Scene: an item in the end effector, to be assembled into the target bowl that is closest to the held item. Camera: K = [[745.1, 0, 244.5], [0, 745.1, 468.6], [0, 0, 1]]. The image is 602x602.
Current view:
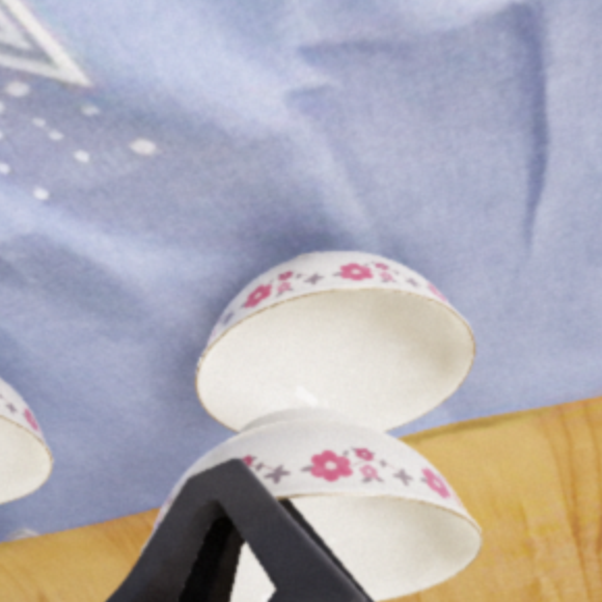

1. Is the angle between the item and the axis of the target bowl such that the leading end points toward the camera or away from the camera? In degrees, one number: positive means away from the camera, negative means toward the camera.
1

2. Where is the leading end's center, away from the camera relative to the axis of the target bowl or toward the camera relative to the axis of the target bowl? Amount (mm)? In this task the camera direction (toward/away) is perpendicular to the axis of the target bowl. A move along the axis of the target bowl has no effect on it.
17 mm toward
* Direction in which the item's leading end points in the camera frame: [-0.03, -0.89, 0.45]
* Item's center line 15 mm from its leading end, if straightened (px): (305, 487)
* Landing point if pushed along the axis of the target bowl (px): (289, 356)

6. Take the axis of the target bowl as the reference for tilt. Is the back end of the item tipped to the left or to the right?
left

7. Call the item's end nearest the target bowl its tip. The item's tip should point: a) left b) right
a
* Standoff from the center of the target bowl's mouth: 30 mm
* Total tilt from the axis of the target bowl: 2°
